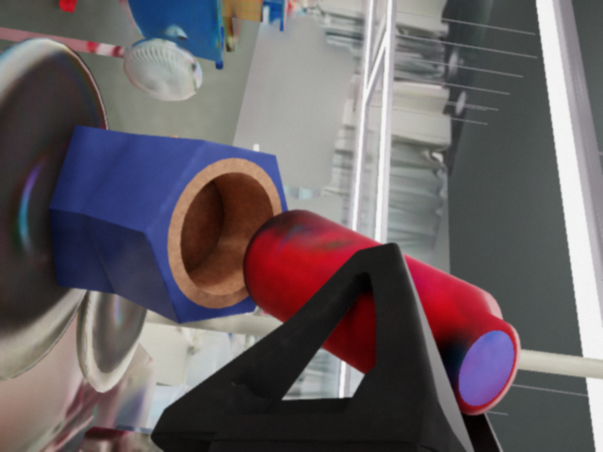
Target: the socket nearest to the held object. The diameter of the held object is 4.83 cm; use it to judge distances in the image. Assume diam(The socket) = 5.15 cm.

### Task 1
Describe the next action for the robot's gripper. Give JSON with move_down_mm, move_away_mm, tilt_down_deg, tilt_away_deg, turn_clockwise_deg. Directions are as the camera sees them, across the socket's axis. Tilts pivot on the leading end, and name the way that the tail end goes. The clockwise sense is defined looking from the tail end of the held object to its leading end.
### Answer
{"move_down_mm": -4.7, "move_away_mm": -28.4, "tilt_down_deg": -7, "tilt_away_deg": 20, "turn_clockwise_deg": 0}

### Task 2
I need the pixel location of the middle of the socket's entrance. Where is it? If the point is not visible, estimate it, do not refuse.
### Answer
(231, 234)

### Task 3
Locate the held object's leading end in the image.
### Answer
(290, 261)

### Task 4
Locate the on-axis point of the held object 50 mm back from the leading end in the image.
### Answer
(355, 296)

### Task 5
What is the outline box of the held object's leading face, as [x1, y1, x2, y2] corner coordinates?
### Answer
[241, 210, 333, 310]

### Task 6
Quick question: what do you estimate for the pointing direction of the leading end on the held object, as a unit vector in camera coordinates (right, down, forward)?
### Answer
[-0.49, -0.19, 0.85]

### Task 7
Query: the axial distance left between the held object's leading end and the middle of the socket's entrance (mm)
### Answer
11.0 mm

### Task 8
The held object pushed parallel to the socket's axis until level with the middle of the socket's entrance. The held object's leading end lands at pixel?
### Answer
(271, 256)
